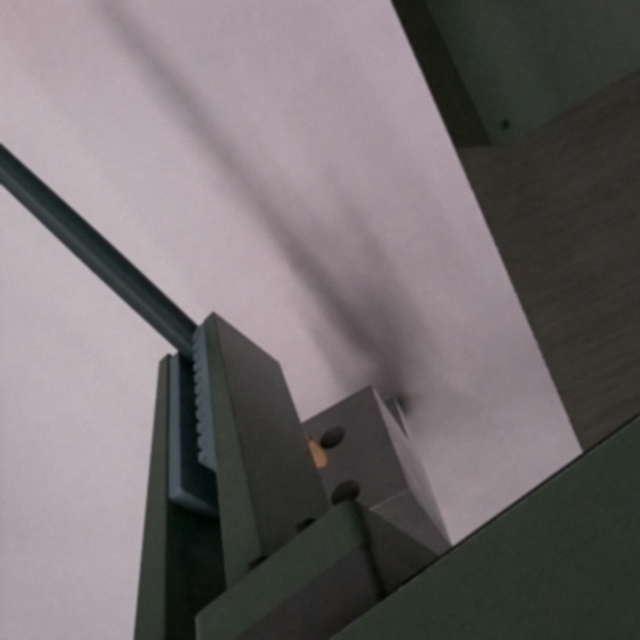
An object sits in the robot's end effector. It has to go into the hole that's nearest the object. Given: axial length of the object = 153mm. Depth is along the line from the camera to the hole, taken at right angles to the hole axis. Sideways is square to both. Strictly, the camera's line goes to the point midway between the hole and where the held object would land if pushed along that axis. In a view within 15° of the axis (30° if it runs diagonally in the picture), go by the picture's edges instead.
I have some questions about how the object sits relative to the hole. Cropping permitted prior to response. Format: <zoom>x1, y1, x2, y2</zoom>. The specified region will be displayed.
<zoom>290, 420, 390, 520</zoom>
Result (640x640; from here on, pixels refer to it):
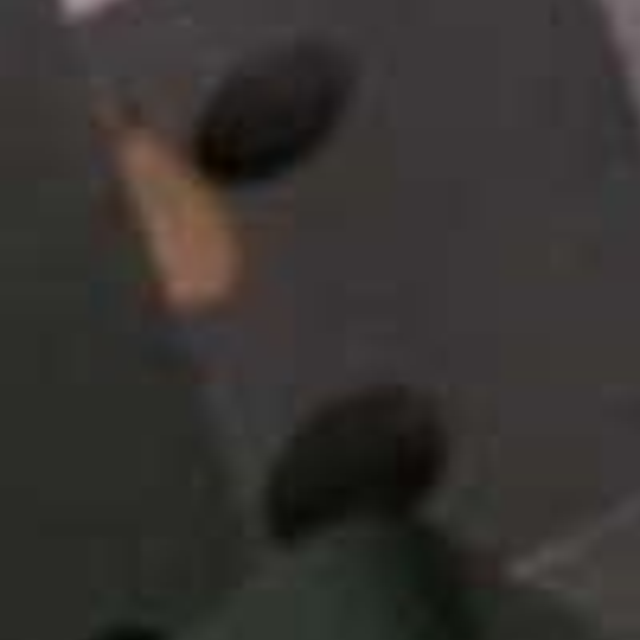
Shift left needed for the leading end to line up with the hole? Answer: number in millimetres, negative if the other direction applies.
0.5
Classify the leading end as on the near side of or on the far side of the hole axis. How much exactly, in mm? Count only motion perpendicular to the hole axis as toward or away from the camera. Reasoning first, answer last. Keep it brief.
Leading end at (221, 291), hole at (353, 472)
Gap along the axis ≈ 12.2 mm
Pushed straight in, it lands at (360, 460)
Its miss has a component of 4.1 px to the far side
Scale that way ≈ 16.1 px/mm
Offset = 4.1 / 16.1 = 0.3 mm
Final answer: Far side, 0.3 mm
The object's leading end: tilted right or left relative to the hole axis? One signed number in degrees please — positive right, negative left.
7
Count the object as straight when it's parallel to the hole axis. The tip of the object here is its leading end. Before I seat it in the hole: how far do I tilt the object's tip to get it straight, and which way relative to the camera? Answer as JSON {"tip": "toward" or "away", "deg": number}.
{"tip": "away", "deg": 14}
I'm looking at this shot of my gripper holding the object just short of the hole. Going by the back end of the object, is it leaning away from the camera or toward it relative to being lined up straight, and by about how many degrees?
Away from the camera, 14°
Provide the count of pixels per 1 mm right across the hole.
23.1
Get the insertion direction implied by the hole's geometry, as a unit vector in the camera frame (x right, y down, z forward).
[0.50, 0.73, 0.47]
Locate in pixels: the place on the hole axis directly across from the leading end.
(214, 303)
